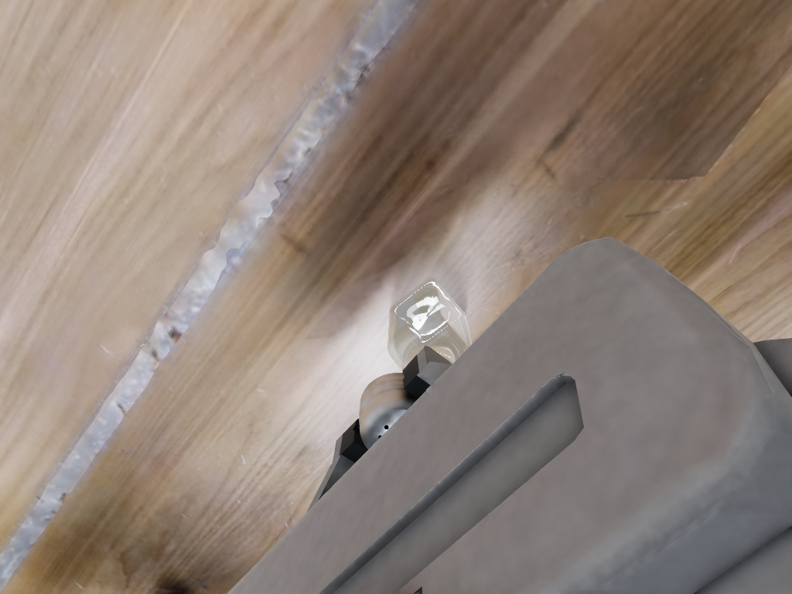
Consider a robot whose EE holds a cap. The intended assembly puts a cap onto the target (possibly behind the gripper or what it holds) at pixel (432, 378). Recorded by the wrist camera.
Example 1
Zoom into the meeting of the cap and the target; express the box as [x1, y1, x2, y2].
[320, 310, 510, 500]
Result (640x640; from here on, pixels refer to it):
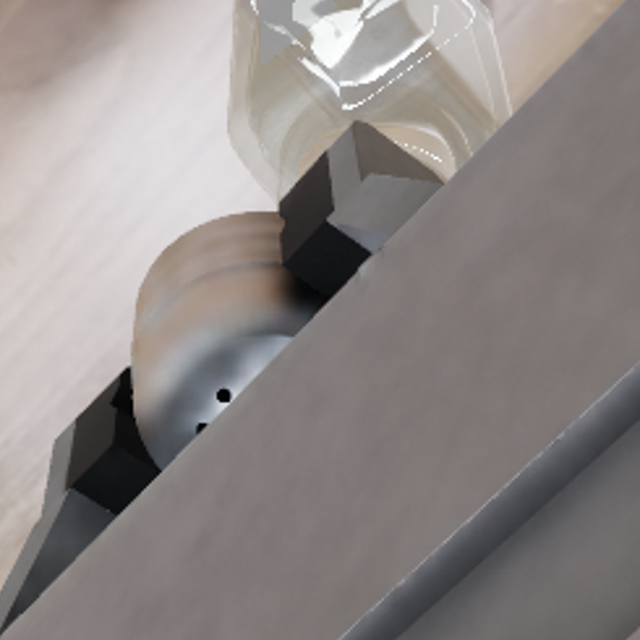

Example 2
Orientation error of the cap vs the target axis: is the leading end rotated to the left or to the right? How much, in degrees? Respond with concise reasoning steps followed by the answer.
Leading end at [260, 319]
10 mm back along its center line: [261, 368]
If it were straight, that would be at [256, 364]
The difference has a component of 4.8 px to the right
At about 8.06 px/mm, that's 4.8 / 8.06 = 0.6 mm
Its tail end leans asin(0.6 / 10) = 3° that way, so its leading end points to the left
Answer: left, 3 degrees

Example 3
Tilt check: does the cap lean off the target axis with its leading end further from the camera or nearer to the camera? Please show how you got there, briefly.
Leading end at [260, 319]
10 mm back along its center line: [261, 368]
If it were straight, that would be at [256, 364]
The difference has a component of 4.1 px further from the camera
At about 6.96 px/mm, that's 4.1 / 6.96 = 0.6 mm
Its tail end leans asin(0.6 / 10) = 3° that way, so its leading end points nearer to the camera
Answer: nearer
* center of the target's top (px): [379, 229]
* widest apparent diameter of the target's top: 207 px
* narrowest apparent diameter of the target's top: 182 px
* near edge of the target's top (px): [380, 133]
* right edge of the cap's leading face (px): [385, 316]
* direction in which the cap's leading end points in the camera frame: [-0.02, -0.36, 0.93]
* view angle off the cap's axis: 36 degrees
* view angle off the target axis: 29 degrees
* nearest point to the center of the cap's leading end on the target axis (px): [386, 316]
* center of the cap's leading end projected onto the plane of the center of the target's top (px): [266, 232]
